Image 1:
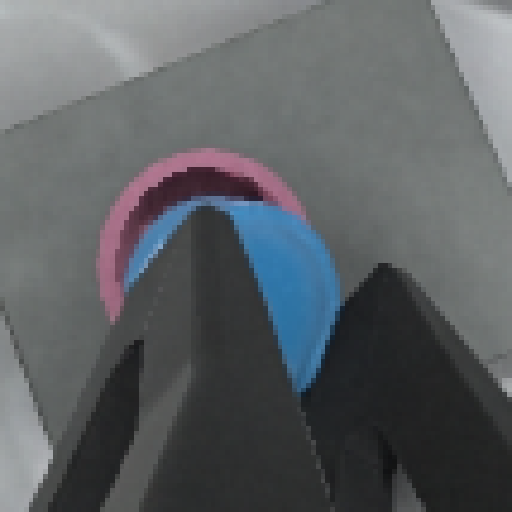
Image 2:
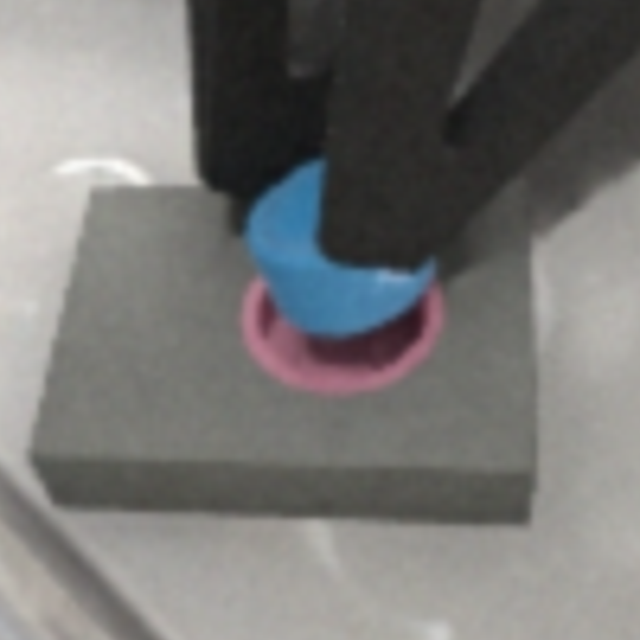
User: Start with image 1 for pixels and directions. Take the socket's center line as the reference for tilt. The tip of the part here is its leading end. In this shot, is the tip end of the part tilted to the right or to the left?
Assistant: It's tilted to the left.
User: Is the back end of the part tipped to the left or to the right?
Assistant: right
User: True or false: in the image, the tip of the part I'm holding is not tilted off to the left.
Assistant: False
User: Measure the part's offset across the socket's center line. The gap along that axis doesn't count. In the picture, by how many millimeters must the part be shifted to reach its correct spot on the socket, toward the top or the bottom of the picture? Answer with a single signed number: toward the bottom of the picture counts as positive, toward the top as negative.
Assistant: -2 mm
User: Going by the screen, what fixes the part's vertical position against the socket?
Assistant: Bring it higher
